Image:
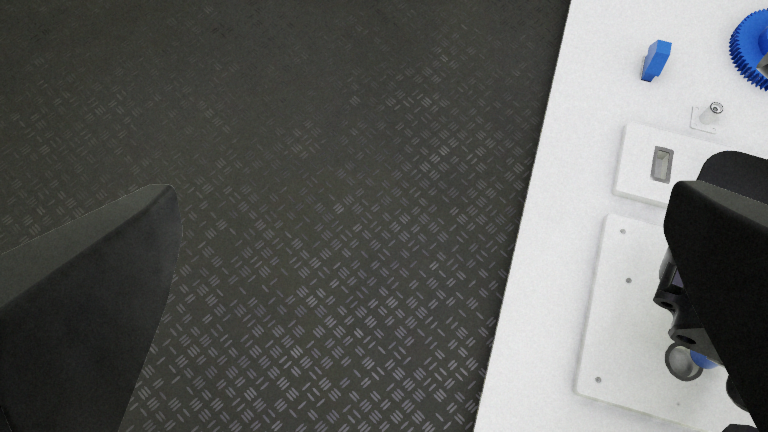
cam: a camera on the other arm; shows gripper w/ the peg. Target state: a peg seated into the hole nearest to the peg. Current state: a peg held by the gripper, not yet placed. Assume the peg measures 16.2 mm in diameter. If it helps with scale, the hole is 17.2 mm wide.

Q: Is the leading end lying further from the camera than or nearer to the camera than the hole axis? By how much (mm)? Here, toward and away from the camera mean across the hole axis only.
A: 8.3 mm further
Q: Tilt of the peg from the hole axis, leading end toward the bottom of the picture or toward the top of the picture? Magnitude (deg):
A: 4° down
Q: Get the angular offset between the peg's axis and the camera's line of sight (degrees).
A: 19
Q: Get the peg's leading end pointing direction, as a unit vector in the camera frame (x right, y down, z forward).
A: [0.16, 0.37, 0.92]
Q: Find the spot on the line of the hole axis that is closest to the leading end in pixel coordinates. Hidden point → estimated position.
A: (692, 359)
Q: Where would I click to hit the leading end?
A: (705, 354)
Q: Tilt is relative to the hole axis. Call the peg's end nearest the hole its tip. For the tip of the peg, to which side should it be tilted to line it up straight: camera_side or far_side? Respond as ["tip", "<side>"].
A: ["tip", "camera_side"]
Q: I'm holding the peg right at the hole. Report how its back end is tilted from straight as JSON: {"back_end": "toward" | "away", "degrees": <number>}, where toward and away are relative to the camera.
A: {"back_end": "toward", "degrees": 9}
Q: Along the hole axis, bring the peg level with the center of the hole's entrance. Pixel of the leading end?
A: (697, 356)
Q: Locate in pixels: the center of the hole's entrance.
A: (684, 361)
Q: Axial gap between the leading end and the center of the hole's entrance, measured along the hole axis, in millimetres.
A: 9.1 mm
